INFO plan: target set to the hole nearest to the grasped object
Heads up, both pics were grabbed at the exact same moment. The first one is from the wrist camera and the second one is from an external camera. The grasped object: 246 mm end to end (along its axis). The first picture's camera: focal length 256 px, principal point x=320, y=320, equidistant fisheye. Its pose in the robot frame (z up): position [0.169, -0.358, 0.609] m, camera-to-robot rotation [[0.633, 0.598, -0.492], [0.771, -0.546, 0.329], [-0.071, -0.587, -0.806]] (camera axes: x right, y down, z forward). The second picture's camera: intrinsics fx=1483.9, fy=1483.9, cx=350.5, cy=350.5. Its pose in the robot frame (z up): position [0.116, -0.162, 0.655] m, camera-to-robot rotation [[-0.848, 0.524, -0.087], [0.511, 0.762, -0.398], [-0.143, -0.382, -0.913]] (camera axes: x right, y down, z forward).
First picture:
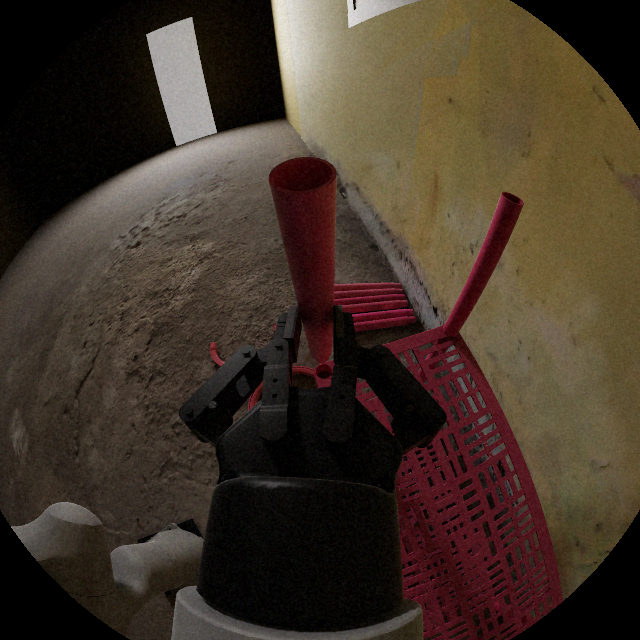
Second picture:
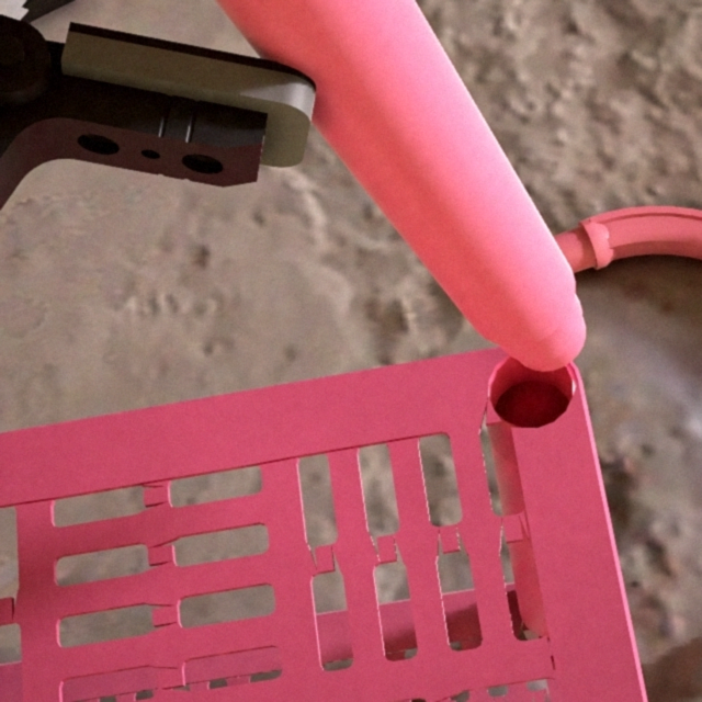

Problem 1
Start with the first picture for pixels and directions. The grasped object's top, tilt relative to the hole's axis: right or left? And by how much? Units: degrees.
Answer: right, 1°

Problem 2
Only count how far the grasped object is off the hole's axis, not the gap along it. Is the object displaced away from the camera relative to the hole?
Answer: Yes

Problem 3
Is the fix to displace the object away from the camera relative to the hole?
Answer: No

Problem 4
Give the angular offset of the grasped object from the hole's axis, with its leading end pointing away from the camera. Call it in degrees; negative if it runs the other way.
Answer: +13
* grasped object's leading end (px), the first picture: x=321, y=355
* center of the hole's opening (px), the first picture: x=323, y=371
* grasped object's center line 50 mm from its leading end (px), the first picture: x=320, y=343
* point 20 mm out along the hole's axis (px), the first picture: x=322, y=364
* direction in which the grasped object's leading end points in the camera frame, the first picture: [0.03, 0.39, 0.92]
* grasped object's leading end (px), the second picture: x=547, y=335
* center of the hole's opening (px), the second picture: x=530, y=388
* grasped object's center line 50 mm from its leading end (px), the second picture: x=486, y=245
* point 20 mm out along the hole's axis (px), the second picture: x=527, y=358
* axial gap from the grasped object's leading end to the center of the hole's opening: 34.1 mm
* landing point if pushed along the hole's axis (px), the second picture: x=550, y=387
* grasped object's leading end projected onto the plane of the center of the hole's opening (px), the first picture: x=323, y=367

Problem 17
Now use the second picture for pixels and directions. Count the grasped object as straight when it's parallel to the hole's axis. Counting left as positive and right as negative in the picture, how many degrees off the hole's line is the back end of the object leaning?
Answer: 13°

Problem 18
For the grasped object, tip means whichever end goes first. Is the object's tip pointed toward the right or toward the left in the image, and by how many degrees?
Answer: Toward the right, 13°
